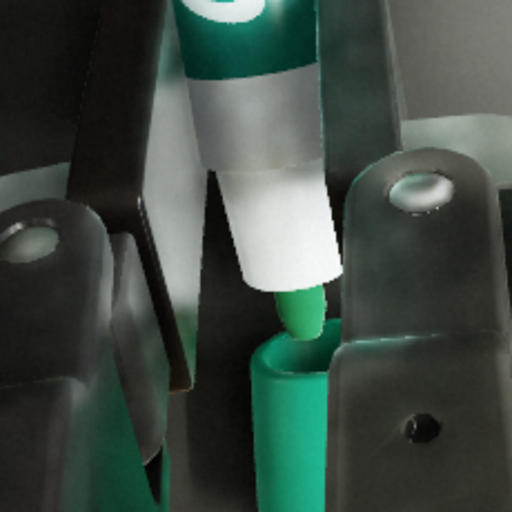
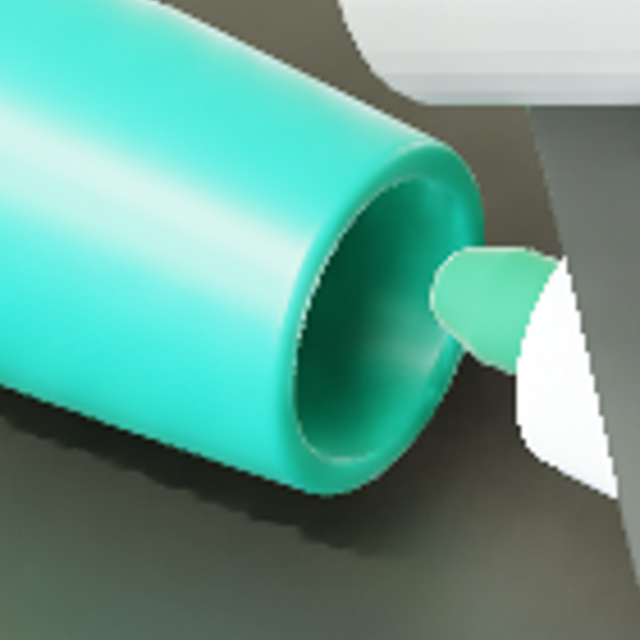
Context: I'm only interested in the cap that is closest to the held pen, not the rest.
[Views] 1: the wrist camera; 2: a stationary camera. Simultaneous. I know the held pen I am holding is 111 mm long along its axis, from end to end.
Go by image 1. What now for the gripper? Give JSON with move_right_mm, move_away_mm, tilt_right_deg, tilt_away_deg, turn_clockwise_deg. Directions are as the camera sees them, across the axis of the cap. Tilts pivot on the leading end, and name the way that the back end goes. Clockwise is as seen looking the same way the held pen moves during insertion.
{"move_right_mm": 1.7, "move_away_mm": 1.7, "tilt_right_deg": 0, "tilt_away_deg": -1, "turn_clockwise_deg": 0}
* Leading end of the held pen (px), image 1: [306, 336]
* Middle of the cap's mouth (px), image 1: [324, 347]
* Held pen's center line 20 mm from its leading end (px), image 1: [276, 156]
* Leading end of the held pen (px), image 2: [448, 283]
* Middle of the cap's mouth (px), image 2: [383, 319]
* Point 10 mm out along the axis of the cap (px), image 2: [576, 392]
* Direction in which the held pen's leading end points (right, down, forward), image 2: [-0.84, -0.33, 0.43]
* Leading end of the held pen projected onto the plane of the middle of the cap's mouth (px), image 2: [405, 267]
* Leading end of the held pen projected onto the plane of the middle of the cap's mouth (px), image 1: [309, 356]
